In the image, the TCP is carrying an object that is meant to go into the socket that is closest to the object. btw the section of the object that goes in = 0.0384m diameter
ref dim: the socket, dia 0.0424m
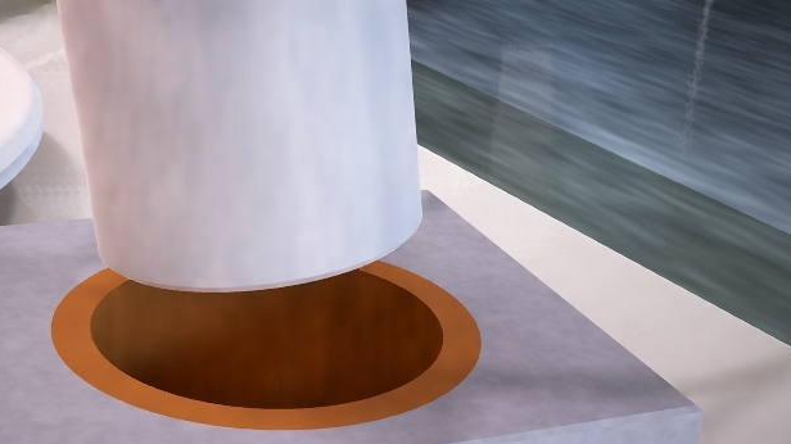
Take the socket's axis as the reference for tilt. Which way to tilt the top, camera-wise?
Toward the camera.

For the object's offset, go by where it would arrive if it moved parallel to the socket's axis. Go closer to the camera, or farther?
Closer.

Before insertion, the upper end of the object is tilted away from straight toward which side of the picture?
Left

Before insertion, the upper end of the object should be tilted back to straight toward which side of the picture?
Right

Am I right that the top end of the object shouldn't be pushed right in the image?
No

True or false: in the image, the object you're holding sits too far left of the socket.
True

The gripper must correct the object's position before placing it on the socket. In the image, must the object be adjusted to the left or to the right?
To the right
